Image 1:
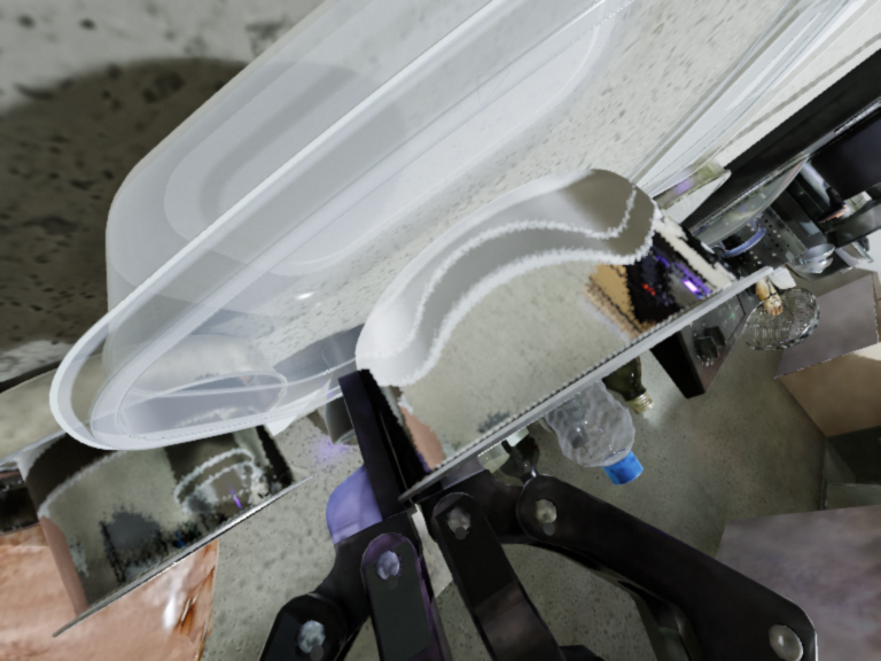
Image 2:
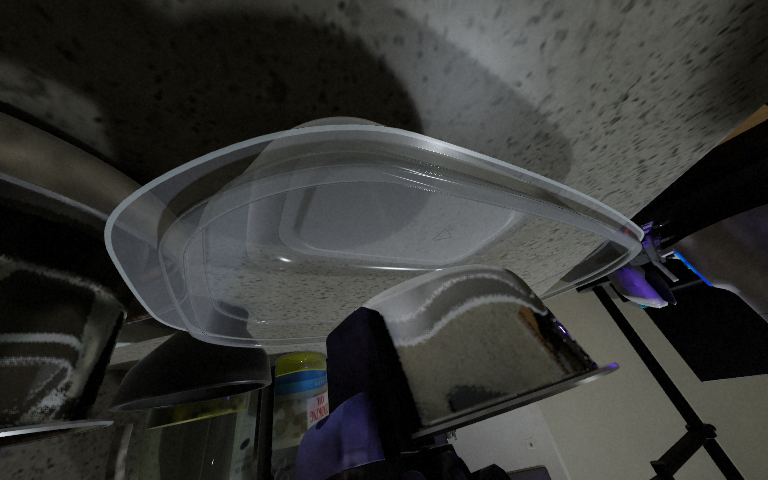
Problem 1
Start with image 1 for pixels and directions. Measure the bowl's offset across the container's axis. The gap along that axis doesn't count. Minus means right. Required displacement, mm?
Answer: -12.4 mm
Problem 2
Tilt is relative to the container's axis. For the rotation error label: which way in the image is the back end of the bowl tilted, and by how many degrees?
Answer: Right, 2°
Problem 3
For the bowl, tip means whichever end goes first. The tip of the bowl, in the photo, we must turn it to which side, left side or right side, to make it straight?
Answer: right
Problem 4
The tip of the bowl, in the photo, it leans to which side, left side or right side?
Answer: left
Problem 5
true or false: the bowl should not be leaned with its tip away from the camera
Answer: true
